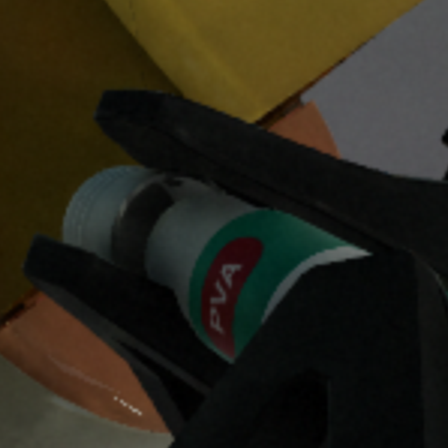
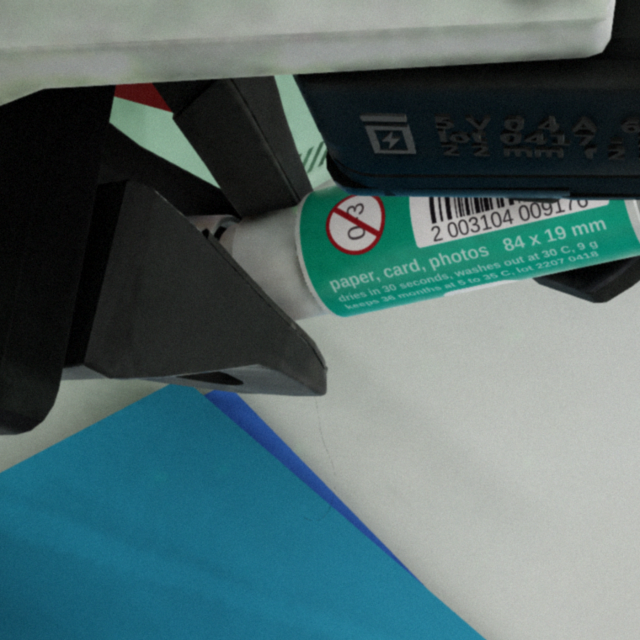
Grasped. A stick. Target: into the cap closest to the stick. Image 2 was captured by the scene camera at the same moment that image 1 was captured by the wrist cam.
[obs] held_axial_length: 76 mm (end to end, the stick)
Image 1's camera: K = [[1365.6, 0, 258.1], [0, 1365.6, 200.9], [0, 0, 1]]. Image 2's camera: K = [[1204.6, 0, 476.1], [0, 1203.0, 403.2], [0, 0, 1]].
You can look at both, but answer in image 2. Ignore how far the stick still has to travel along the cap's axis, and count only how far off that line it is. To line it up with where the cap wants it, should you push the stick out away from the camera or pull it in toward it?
Push out
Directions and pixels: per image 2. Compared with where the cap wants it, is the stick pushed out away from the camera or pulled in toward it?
Pulled in
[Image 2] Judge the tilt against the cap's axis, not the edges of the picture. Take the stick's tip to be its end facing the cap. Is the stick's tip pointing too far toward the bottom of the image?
Yes
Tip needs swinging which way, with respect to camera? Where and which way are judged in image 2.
Toward the camera.
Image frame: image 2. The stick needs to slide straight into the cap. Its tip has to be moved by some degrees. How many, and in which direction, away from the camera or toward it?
6 degrees, toward the camera.
